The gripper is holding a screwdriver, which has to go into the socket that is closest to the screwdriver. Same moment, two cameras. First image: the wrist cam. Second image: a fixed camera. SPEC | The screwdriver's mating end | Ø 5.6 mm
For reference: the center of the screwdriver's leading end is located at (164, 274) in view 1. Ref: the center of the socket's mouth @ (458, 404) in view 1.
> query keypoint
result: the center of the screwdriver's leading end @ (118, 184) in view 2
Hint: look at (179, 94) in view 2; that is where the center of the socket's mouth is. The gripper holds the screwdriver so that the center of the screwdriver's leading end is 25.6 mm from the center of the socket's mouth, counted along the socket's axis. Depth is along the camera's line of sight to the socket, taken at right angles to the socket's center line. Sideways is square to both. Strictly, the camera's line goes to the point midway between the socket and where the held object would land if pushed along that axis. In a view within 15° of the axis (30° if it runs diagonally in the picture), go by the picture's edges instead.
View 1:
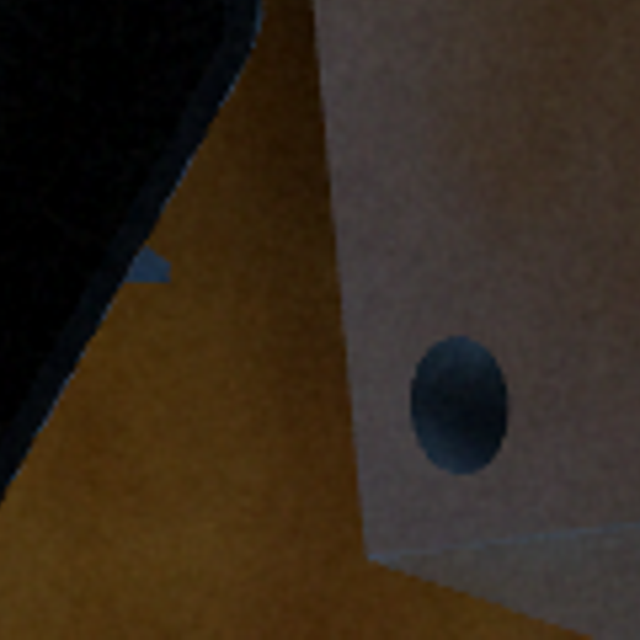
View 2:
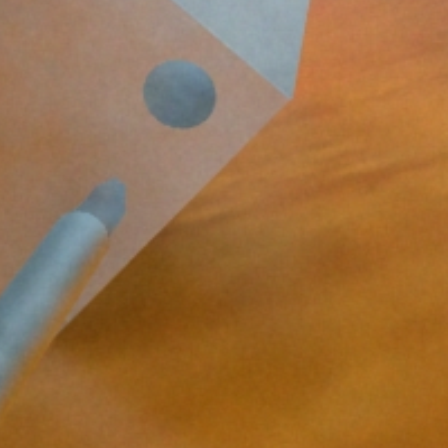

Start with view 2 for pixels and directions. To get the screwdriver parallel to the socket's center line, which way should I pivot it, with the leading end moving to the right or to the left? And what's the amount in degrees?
left, 4.7°

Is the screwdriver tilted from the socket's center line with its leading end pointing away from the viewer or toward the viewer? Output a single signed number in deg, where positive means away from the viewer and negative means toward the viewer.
3.7

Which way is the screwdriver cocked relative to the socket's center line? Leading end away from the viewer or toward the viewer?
away
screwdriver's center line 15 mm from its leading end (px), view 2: (74, 247)
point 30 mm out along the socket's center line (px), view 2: (131, 211)
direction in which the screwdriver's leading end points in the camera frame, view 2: [0.20, -0.43, 0.88]
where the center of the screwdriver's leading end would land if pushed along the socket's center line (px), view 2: (161, 89)
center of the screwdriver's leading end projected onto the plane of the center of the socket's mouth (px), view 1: (479, 385)

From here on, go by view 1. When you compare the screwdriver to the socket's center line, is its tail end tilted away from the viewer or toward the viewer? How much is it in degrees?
toward, 5.9°

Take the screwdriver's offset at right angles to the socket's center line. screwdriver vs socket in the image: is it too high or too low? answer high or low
high

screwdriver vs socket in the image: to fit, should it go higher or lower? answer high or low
low
